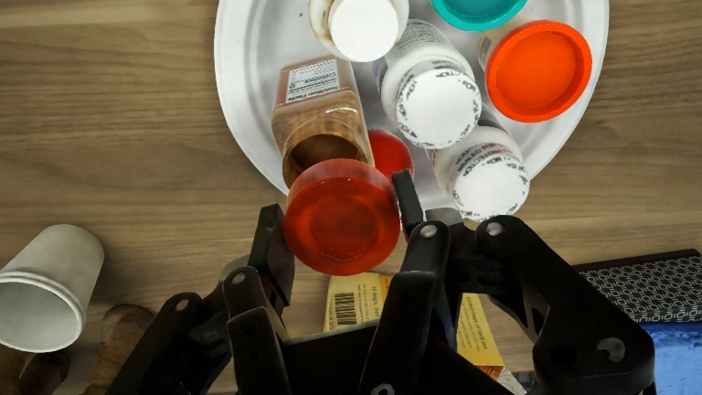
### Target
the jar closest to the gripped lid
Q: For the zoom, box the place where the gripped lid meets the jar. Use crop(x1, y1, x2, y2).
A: crop(230, 100, 420, 290)
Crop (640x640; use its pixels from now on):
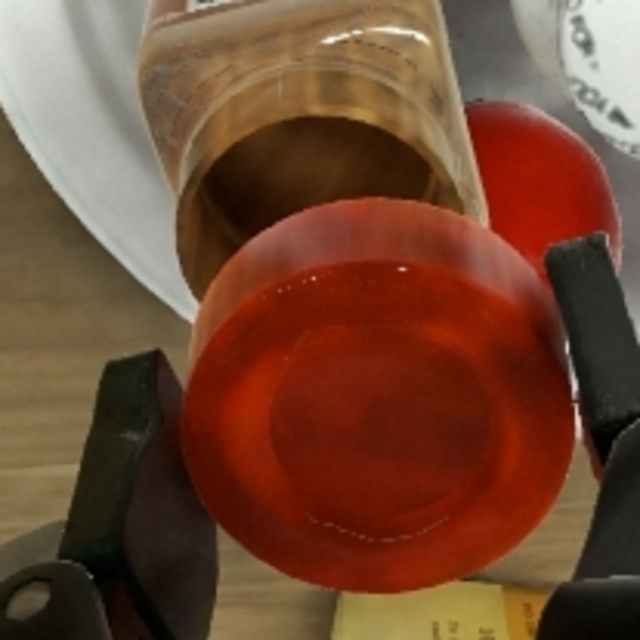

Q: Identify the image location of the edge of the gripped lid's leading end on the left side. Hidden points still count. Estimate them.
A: (188, 375)

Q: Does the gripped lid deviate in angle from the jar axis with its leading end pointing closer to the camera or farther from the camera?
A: farther

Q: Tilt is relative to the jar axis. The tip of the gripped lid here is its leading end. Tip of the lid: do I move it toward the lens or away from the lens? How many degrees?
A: Toward the lens, 2°

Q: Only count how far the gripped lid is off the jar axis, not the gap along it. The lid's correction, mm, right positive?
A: -6.0 mm

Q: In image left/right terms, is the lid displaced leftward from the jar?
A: No

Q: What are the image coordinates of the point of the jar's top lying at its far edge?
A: (330, 362)

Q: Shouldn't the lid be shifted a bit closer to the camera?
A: Yes

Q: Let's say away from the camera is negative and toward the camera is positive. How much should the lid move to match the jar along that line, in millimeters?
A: +5.9 mm

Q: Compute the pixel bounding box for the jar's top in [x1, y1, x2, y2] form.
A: [176, 107, 465, 361]

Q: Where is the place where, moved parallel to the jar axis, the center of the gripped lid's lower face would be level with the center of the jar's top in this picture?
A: (371, 276)

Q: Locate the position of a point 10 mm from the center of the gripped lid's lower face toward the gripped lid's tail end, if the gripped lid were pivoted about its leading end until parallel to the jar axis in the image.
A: (382, 416)

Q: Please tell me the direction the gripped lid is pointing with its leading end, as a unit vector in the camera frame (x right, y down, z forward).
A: [-0.02, -0.49, 0.87]

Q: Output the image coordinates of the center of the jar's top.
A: (321, 239)

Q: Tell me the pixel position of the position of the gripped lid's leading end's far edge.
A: (386, 522)

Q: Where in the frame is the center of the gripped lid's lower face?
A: (378, 368)

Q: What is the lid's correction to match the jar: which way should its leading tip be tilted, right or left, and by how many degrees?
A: Left, 2 degrees

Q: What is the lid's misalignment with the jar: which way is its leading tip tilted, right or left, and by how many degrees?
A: Right, 2 degrees
